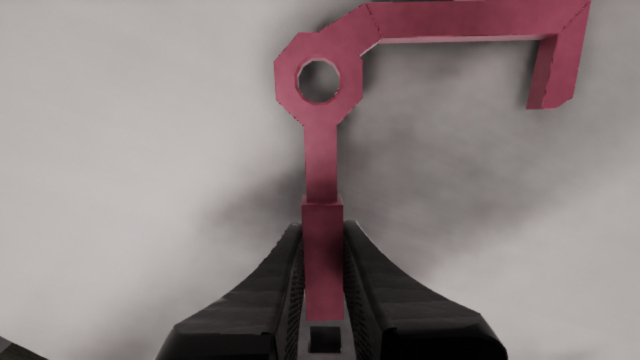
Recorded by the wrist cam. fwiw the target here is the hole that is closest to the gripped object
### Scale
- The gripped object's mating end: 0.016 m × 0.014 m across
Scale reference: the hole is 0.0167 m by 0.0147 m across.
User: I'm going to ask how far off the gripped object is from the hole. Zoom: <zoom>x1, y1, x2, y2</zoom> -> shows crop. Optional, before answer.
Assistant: <zoom>220, 130, 450, 360</zoom>
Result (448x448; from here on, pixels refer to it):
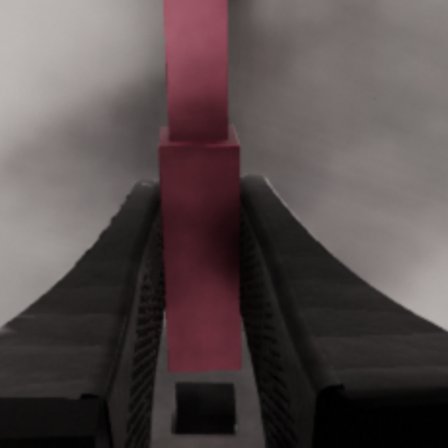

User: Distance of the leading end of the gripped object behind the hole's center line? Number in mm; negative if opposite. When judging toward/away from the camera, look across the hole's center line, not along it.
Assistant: -7.5

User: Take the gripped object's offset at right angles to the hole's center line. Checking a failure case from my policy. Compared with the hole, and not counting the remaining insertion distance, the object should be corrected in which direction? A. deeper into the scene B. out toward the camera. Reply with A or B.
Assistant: A

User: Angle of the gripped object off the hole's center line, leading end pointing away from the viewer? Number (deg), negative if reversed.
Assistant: -10

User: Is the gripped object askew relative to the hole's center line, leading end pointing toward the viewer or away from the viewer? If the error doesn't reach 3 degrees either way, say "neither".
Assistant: toward

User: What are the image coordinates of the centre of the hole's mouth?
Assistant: (204, 407)

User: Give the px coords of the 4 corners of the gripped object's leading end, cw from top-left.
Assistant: (169, 330), (235, 328), (241, 371), (168, 373)

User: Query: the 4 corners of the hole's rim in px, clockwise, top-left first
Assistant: (174, 382), (234, 383), (236, 435), (170, 434)

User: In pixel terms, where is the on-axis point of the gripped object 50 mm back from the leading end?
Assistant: (198, 143)

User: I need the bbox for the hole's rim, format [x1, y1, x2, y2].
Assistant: [170, 382, 236, 435]

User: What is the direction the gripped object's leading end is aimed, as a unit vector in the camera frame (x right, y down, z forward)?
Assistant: [0.03, 0.97, 0.24]

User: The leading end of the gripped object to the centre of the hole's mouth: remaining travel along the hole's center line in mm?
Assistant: 29.7 mm
